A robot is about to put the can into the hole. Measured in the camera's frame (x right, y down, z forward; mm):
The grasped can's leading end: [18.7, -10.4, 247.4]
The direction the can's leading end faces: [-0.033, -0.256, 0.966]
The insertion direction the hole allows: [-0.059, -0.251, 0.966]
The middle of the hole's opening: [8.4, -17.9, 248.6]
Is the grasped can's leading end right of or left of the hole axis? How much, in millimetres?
10.1 mm right

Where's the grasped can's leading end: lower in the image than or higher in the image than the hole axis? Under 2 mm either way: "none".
lower

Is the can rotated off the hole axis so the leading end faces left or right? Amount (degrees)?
2° right

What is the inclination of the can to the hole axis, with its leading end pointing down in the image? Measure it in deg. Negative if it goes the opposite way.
0
